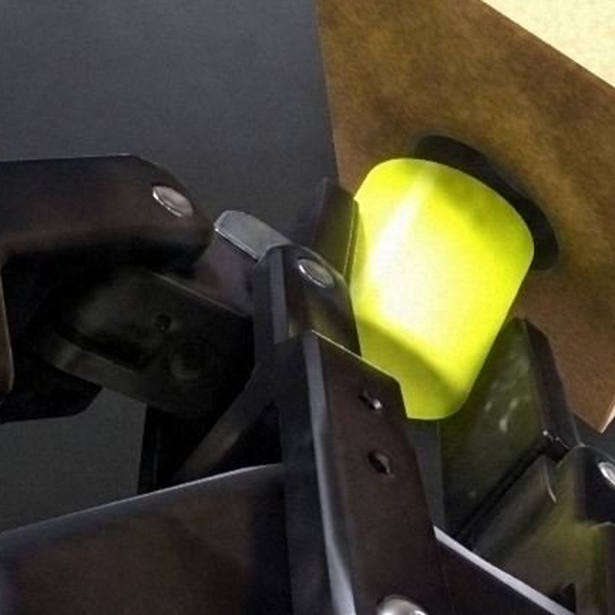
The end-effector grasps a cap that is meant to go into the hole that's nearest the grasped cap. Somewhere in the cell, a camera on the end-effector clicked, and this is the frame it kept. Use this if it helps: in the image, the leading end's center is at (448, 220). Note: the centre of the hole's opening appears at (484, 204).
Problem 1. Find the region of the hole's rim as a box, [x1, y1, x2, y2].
[414, 135, 558, 270]
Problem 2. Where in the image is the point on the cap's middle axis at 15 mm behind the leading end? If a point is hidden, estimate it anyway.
(410, 292)
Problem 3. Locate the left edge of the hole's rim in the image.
(417, 142)
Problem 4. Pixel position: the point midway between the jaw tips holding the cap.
(400, 302)
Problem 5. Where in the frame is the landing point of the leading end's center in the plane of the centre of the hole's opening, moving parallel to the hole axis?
(480, 186)
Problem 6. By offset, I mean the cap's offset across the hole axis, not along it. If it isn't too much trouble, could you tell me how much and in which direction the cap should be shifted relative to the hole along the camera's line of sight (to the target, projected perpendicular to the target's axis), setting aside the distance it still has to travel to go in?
5 mm away from the camera
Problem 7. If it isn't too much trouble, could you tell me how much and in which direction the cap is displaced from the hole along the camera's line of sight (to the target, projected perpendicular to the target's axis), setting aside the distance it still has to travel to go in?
5 mm toward the camera
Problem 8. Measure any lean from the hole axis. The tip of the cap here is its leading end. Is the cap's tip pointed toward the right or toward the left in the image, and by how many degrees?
Toward the left, 13°
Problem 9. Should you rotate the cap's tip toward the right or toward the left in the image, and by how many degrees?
Toward the right, 13°
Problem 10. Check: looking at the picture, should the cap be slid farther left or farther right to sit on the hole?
Farther right
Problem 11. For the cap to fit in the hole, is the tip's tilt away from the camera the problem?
Yes
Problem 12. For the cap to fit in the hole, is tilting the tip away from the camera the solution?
No
